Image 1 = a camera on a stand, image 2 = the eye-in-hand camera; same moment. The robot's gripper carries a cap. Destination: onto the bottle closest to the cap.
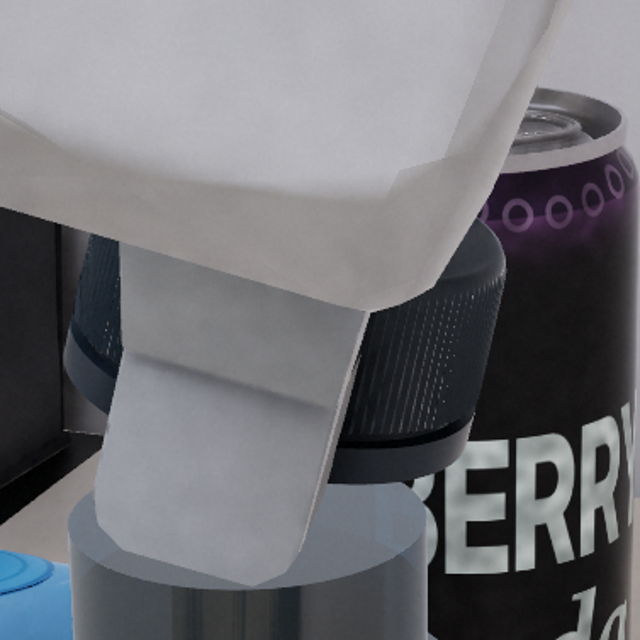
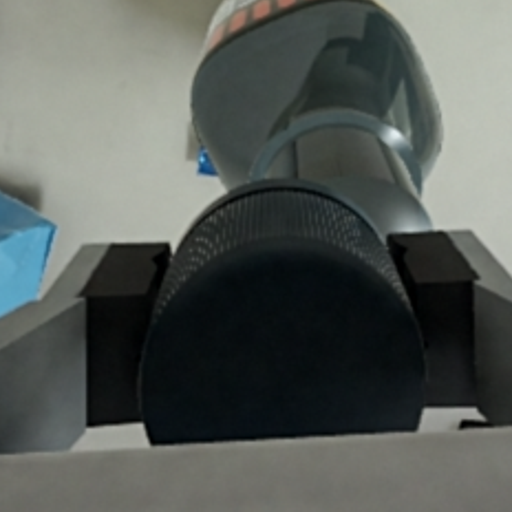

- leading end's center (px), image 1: (266, 392)
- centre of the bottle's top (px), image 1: (247, 516)
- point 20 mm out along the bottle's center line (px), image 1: (241, 306)
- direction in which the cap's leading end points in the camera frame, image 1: [-0.21, 0.92, 0.33]
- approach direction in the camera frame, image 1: [0.02, 0.95, 0.30]
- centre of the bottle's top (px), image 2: (349, 252)
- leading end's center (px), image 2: (280, 293)
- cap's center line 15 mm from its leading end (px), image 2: (283, 365)
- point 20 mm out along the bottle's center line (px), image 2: (375, 363)
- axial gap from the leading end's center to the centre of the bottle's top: 7 mm
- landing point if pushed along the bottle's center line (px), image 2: (279, 258)
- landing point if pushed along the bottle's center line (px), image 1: (268, 464)
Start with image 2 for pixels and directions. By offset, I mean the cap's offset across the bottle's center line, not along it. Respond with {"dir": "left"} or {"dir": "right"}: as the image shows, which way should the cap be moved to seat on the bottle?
{"dir": "right"}
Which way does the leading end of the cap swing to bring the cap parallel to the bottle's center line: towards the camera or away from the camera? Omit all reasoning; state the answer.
towards
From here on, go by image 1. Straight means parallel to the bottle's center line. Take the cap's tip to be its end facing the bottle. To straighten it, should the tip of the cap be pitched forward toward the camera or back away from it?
The tip should be pitched forward toward the camera.
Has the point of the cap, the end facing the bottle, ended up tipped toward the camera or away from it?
Away from it
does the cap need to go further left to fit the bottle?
yes
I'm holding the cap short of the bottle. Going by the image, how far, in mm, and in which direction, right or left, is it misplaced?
2 mm, right
